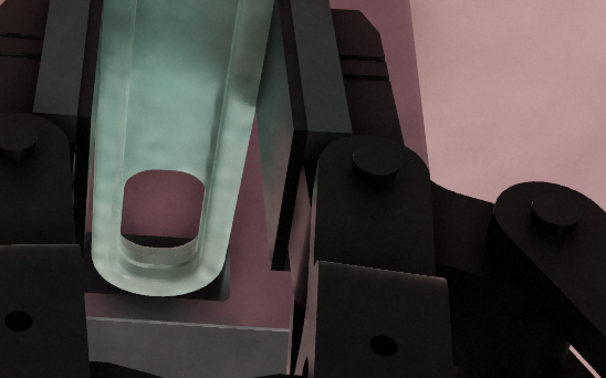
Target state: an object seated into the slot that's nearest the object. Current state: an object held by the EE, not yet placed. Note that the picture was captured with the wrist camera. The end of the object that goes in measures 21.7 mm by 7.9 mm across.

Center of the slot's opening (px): (154, 266)
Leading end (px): (153, 279)
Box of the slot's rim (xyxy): [76, 231, 230, 301]
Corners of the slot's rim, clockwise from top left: (80, 231), (229, 240), (230, 301), (76, 292)
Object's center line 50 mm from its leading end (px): (179, 62)
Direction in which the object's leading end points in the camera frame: [-0.04, 0.72, 0.70]
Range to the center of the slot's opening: 23.9 cm
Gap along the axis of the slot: 3 mm
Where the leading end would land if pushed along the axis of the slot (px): (152, 290)

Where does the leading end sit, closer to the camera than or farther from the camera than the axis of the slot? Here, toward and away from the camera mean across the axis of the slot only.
Closer

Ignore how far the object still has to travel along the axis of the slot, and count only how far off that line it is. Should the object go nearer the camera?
No

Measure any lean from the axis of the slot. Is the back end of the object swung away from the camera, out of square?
Yes

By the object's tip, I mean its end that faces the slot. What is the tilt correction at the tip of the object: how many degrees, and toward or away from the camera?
7° away from the camera
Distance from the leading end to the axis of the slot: 5 mm
